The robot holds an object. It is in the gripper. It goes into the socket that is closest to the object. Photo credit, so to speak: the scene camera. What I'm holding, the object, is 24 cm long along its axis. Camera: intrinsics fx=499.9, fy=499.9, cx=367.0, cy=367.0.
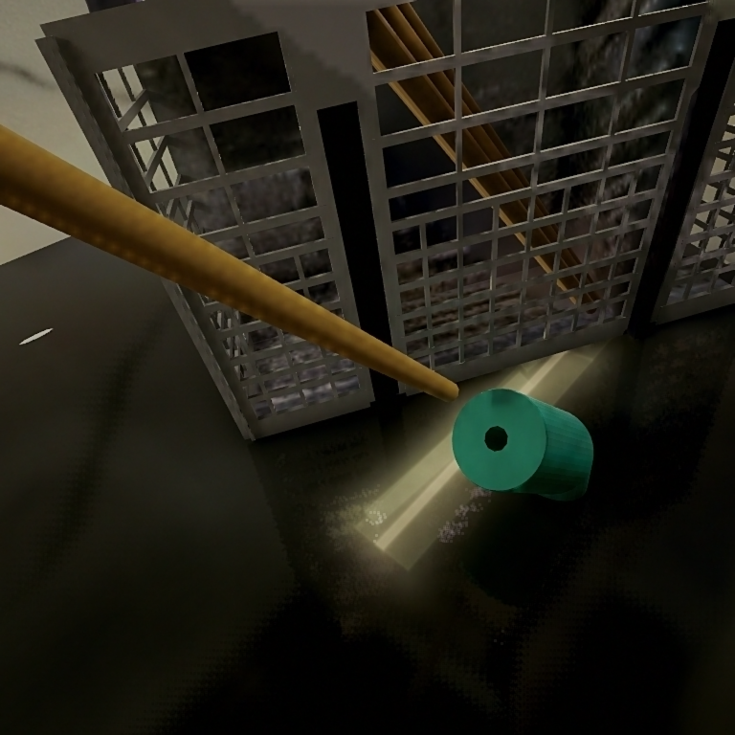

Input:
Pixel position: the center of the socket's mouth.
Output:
[496, 438]
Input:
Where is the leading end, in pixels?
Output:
[451, 393]
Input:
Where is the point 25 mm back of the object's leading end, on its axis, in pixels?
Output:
[392, 363]
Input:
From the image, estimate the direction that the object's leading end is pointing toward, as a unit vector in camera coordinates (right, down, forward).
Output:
[0.58, 0.27, 0.77]
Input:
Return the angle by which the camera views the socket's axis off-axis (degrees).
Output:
26
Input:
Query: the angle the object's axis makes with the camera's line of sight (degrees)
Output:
30
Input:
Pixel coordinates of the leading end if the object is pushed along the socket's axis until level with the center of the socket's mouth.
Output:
[481, 402]
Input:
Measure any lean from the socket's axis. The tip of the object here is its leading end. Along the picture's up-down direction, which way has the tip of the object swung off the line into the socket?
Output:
Downward
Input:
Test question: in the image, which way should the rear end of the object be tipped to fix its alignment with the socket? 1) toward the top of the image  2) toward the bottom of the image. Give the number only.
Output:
2
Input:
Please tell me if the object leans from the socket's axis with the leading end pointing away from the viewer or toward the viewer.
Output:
away
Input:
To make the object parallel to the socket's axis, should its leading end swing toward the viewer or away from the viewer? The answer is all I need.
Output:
toward
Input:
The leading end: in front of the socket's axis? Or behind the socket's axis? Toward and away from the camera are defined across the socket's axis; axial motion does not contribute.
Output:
behind
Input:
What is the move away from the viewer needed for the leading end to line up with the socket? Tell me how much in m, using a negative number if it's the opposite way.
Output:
-0.006
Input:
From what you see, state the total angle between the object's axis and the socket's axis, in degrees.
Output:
5
